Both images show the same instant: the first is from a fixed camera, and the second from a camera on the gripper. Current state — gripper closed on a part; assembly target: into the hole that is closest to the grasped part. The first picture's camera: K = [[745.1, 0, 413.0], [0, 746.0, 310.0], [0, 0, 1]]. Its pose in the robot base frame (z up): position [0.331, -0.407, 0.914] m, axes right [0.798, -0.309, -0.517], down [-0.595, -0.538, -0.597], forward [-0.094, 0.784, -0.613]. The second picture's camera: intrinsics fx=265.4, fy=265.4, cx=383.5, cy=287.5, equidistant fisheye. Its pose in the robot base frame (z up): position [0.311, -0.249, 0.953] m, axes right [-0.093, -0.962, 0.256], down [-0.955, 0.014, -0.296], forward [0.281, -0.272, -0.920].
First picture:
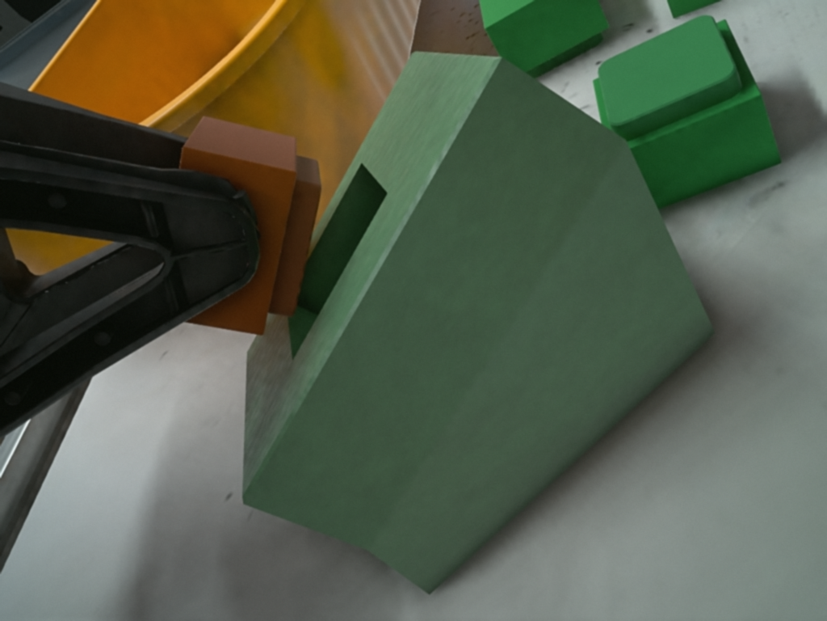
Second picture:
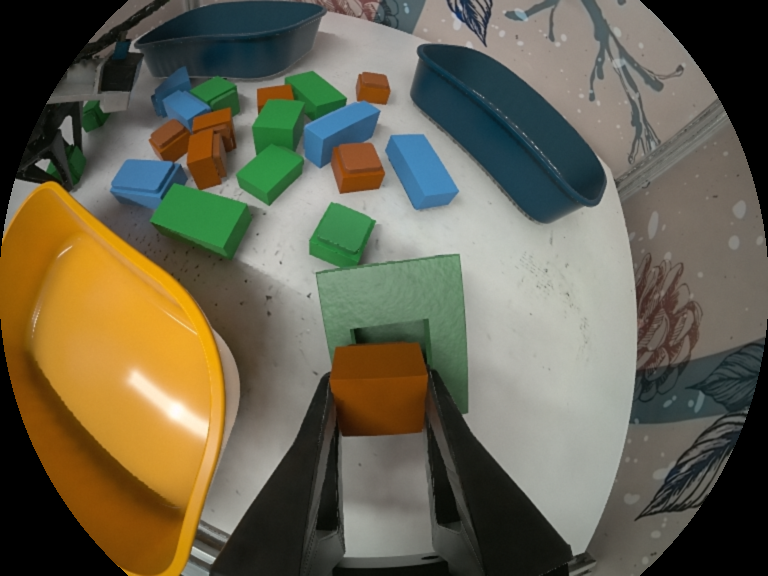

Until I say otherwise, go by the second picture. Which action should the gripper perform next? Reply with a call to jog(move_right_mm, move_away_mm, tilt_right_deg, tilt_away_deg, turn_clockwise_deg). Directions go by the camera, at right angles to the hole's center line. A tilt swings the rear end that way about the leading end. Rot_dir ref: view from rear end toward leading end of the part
jog(7.1, -0.5, 2, -16, -5)
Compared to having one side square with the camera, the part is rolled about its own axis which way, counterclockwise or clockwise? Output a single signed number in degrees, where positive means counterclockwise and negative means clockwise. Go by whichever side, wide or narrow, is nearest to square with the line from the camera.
1
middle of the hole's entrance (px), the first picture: (329, 253)
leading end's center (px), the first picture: (306, 236)
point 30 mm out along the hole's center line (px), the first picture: (182, 177)
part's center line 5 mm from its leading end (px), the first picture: (281, 231)
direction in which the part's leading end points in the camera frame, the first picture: [0.96, 0.18, 0.23]
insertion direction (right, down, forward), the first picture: [0.84, 0.43, 0.33]
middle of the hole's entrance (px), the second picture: (394, 360)
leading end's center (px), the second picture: (378, 367)
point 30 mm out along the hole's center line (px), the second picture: (401, 393)
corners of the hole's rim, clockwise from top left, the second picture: (349, 329), (428, 318), (434, 387), (361, 398)
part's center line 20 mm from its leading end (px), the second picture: (380, 402)
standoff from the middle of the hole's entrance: 4.4 mm
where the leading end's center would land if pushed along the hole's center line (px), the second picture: (378, 363)
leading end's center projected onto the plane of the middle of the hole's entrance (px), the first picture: (325, 246)
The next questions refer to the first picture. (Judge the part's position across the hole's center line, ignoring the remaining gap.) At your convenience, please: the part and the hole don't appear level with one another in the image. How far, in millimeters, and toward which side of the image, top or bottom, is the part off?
Toward the top, 0.9 mm
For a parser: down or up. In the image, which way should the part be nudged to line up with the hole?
down
